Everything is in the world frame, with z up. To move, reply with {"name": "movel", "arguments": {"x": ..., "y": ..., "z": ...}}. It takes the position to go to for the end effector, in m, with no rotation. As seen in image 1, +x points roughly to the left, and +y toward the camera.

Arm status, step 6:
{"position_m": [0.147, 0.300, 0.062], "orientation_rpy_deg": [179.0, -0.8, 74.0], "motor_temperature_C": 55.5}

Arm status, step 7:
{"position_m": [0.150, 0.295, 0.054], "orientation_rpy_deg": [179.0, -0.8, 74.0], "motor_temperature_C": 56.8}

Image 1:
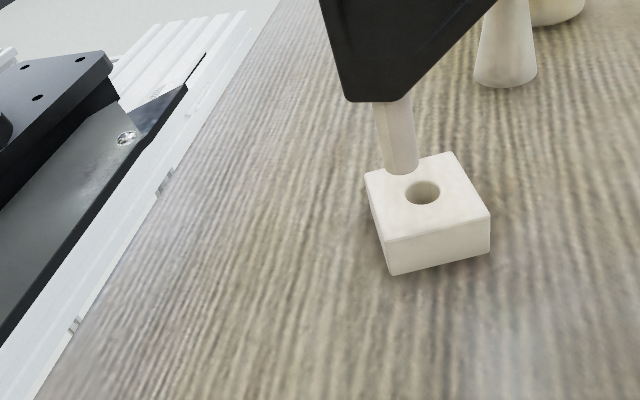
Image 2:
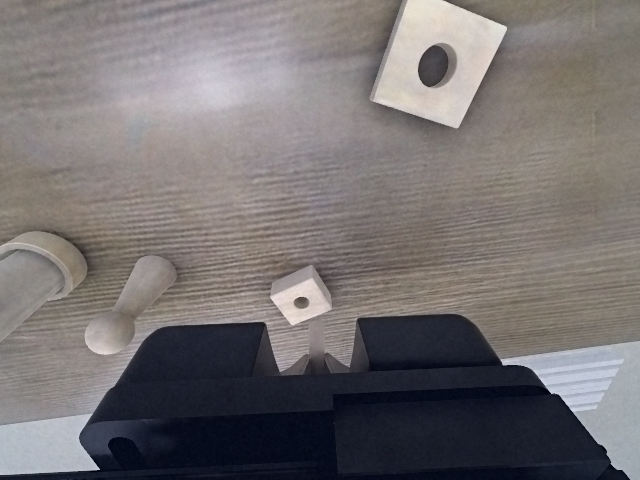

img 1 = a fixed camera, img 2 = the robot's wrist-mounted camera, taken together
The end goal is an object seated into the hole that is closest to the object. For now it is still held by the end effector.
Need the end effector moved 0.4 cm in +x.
{"name": "movel", "arguments": {"x": 0.154, "y": 0.295, "z": 0.054}}
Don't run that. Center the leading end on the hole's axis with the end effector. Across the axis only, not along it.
{"name": "movel", "arguments": {"x": 0.145, "y": 0.288, "z": 0.054}}
